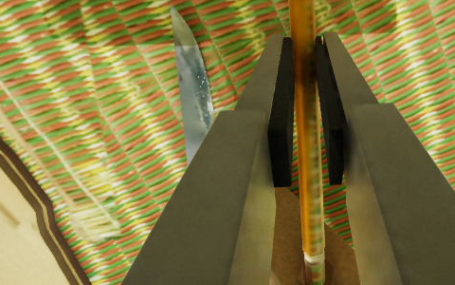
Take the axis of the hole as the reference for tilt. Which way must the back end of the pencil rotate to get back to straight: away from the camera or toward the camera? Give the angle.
Toward the camera, 3°

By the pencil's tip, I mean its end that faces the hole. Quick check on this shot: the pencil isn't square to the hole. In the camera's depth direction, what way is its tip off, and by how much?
Toward the camera, 3°

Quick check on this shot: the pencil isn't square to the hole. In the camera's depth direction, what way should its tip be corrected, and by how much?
Away from the camera, 3°

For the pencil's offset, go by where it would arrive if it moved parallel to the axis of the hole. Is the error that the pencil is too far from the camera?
No
